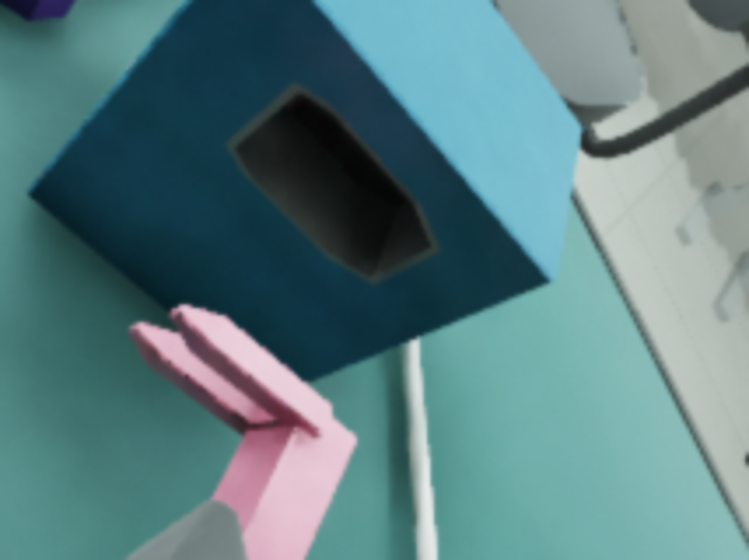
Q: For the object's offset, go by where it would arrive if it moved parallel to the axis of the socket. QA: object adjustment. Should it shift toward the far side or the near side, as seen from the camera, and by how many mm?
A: Far side, 2.2 mm
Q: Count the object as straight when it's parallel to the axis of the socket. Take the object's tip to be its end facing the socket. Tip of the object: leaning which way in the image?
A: Right
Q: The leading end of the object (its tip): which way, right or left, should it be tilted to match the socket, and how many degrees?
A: Left, 3°
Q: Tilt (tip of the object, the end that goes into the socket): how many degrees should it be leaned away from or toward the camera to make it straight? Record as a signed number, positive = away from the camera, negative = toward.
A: 11°
